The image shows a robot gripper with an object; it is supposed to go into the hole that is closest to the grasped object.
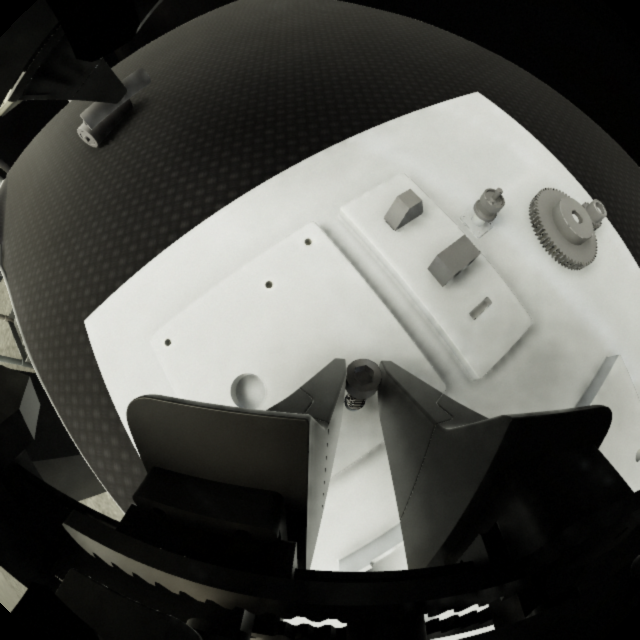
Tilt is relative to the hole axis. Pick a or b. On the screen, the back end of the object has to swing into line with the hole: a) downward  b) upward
a

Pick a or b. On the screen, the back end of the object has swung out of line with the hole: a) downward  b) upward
b

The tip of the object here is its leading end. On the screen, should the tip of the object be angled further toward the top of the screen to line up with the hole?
Yes

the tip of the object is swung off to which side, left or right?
left

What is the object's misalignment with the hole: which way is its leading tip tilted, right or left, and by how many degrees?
Left, 2 degrees
